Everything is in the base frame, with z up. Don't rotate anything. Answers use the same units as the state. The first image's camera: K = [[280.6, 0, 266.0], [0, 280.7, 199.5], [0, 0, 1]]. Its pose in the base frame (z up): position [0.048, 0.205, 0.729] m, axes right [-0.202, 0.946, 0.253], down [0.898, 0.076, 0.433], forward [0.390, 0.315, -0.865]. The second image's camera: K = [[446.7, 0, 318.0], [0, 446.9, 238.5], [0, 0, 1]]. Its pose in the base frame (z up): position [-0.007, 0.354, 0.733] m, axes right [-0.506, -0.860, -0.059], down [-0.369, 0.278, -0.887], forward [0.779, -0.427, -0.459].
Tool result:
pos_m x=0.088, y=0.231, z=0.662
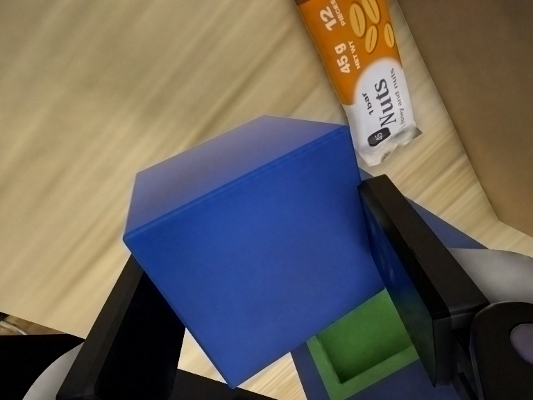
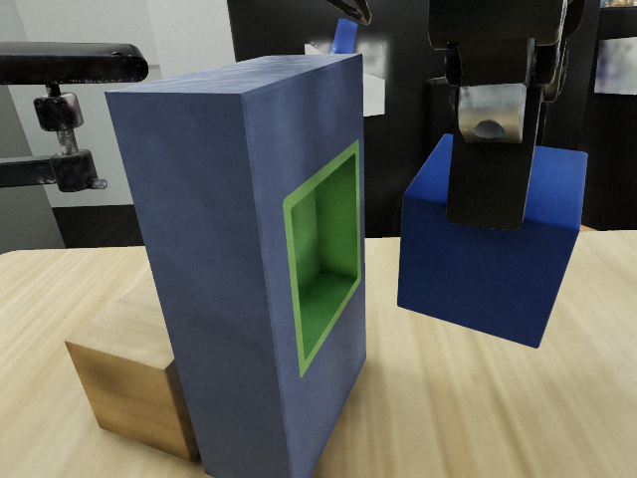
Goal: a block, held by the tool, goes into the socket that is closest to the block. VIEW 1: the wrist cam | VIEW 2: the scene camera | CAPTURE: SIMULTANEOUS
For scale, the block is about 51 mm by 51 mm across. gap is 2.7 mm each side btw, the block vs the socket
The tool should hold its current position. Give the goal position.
x=0.088, y=0.231, z=0.662
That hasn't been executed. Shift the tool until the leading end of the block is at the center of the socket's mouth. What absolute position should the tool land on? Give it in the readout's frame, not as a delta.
x=0.090, y=0.271, z=0.660
